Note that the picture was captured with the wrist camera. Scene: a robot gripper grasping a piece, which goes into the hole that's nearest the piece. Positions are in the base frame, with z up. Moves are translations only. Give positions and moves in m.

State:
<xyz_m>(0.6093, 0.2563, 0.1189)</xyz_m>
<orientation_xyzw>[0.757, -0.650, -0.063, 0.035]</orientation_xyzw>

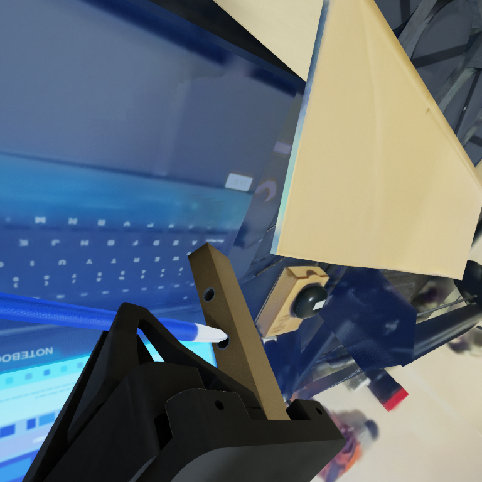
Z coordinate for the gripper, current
0.1189
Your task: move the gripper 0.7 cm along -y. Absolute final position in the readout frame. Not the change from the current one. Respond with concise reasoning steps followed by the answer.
Now at (0.6093, 0.2563, 0.1189)
Move by (0.0000, -0.0070, 0.0000)
x: 0.6093 + 0.0000 = 0.6093
y: 0.2563 - 0.0070 = 0.2493
z: 0.1189 + 0.0000 = 0.1189
So: (0.6093, 0.2493, 0.1189)
